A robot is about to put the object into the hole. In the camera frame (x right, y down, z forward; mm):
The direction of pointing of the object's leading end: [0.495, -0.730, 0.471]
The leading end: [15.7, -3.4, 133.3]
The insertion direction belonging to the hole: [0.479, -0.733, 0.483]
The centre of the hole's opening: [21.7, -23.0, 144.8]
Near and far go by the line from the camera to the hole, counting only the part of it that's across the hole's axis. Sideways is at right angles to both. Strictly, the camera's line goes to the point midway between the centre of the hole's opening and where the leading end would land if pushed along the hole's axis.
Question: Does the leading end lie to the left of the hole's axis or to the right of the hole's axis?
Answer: Right
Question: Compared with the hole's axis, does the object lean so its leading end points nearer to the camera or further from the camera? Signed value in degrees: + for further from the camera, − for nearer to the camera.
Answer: -0.7
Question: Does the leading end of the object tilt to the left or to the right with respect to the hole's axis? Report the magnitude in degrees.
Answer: Right, 0.9°
